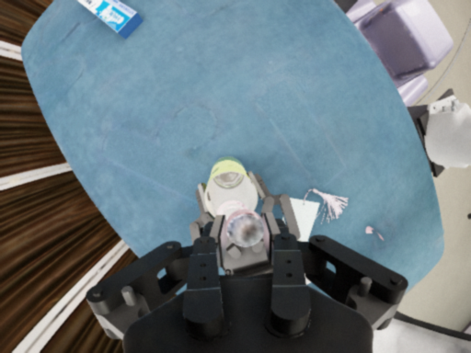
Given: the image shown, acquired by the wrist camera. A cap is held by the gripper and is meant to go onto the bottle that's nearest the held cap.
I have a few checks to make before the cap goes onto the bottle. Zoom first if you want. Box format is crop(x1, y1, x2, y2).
crop(200, 160, 300, 260)
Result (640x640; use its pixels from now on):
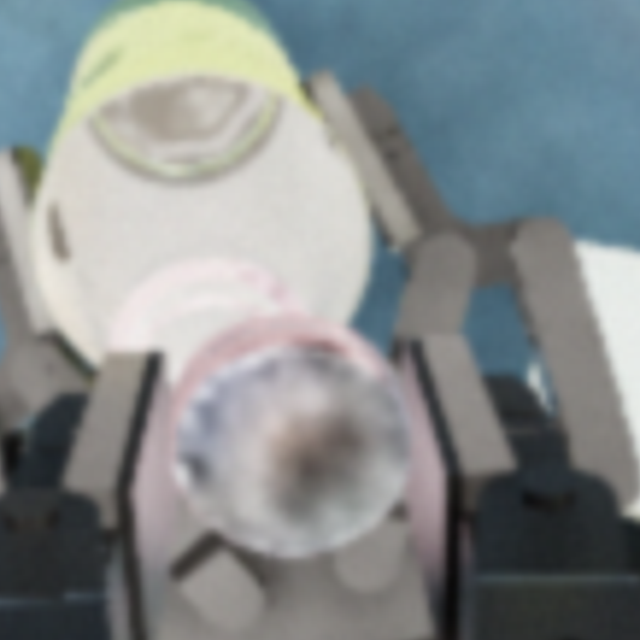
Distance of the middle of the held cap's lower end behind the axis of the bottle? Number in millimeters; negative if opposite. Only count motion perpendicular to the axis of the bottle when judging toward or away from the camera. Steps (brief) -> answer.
Leading end at (286, 423), bottle at (216, 378)
Gap along the axis ≈ 30.1 mm
Pushed straight on, it lands at (279, 336)
Its miss has a component of 41.4 px toward the viewer
Scale that way ≈ 6.63 px/mm
Offset = 41.4 / 6.63 = 6.2 mm
Final answer: -6.2
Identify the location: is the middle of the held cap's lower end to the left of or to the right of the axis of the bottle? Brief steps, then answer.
Leading end at (286, 423), bottle at (216, 378)
Gap along the axis ≈ 30.1 mm
Pushed straight on, it lands at (279, 336)
Its miss has a component of 63.9 px to the right
Scale that way ≈ 7.15 px/mm
Offset = 63.9 / 7.15 = 8.9 mm
Final answer: Right
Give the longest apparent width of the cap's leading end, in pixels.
239 px
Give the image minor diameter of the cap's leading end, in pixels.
214 px
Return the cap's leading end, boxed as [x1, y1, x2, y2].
[168, 312, 406, 526]
